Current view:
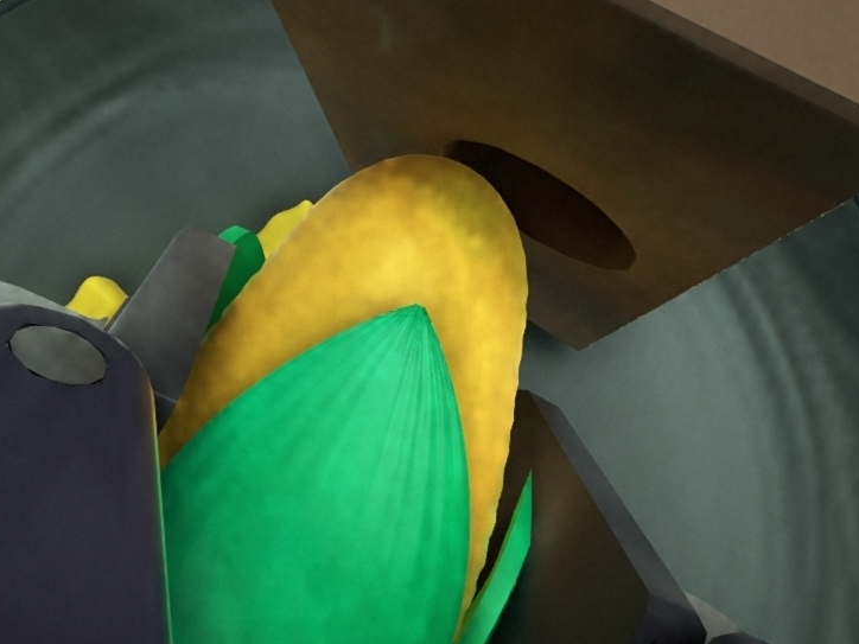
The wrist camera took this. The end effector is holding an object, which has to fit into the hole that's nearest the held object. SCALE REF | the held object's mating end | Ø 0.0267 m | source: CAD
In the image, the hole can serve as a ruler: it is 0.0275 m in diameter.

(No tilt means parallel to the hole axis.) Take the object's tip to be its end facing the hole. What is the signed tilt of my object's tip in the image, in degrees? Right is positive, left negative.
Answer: -12°

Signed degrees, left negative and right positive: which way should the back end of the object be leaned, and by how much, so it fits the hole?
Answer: -12°

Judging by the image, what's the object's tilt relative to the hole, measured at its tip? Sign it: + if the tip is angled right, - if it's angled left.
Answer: -12°

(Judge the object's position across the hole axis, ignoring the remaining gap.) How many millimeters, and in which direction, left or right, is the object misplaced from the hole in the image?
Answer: 11.1 mm, left

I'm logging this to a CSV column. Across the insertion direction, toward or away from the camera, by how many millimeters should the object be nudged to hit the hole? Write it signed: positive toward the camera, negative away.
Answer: -0.9

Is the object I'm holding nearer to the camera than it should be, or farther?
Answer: It's nearer than it should be.

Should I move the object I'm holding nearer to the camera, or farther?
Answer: I should move it farther.
